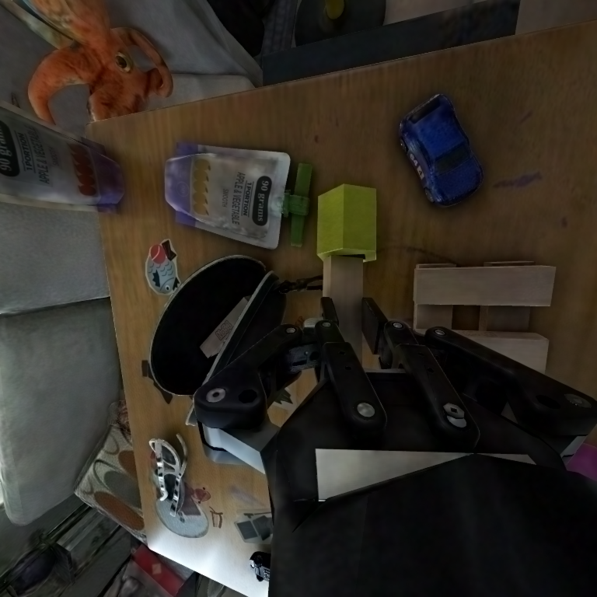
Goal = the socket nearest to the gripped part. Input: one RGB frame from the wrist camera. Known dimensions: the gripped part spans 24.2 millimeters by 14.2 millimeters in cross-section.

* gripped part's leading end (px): (342, 258)
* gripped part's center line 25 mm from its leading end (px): (342, 293)
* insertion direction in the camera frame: [0.03, -1.00, 0.08]
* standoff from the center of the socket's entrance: 1.4 mm
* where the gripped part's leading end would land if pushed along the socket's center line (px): (342, 256)
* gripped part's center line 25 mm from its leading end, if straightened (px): (342, 293)
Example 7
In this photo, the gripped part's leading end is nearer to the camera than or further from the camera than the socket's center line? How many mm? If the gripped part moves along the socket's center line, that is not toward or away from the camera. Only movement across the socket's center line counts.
Can't tell exactly from this view: somewhere between 4.0 mm nearer and 8.0 mm further. A closer look or another angle would help.
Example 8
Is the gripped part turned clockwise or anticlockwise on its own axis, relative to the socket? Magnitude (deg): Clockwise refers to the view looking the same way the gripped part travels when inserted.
34 degrees clockwise
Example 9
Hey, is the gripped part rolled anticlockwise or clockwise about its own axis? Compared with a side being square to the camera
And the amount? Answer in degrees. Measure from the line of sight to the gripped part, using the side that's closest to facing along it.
26 degrees clockwise
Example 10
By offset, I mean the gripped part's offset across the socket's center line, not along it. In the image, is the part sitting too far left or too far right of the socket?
Left
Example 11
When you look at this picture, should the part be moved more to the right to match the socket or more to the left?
right
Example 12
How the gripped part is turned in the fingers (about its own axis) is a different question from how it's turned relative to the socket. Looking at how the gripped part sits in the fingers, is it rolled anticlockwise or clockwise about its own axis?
clockwise
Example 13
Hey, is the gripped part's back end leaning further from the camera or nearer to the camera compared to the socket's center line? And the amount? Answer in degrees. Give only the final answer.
1 degree further
